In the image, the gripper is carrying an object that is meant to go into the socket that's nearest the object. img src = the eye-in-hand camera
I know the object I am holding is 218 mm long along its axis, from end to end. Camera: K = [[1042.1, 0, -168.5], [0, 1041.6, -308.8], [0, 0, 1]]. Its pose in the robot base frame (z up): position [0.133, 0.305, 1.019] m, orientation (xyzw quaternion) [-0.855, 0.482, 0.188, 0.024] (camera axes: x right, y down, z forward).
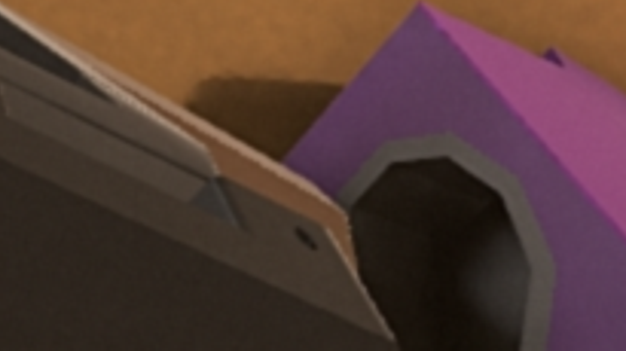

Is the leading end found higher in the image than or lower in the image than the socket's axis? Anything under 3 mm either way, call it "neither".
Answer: Lower
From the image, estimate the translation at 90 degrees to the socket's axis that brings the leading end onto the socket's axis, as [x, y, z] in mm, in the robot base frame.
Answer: [23.2, -6.2, 12.7]
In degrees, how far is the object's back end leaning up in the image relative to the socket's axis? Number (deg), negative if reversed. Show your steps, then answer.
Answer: Leading end at x=285, y=278
10 mm back along its center line: x=242, y=254
If it were straight, that would be at x=242, y=262
The difference has a component of 7.4 px up in the image
At about 5.8 px/mm, that's 7.4 / 5.8 = 1.3 mm
Its back end leans asin(1.3 / 10) = 7° that way, so its leading end points down in the image
=> 7
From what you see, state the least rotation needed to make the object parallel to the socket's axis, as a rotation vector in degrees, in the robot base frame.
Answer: [7, -2, 3]
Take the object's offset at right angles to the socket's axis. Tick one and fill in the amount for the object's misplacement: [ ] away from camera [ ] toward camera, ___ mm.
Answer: Away from camera, 25.2 mm
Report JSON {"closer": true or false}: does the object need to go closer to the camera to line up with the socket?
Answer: {"closer": true}
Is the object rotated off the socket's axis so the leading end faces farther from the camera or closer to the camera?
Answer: Closer
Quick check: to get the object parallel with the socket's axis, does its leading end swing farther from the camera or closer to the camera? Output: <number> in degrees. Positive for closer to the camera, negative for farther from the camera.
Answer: -4
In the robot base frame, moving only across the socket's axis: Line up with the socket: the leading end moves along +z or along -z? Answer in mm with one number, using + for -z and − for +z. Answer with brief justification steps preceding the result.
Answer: Move down in the image ≈ -10.0 mm, along [-0.80, -0.26, 0.54]
Move farther from the camera ≈ -25.2 mm, along [-0.60, 0.35, -0.72]
z: -10.0 × 0.54 + -25.2 × -0.72 = 12.7 mm
=> -12.7
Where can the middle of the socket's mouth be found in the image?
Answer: x=427, y=270
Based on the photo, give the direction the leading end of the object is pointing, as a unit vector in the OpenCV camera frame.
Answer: [0.85, 0.51, 0.10]
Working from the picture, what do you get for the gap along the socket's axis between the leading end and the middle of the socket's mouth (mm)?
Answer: 4.8
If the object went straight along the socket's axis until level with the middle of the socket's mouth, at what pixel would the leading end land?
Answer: x=305, y=286
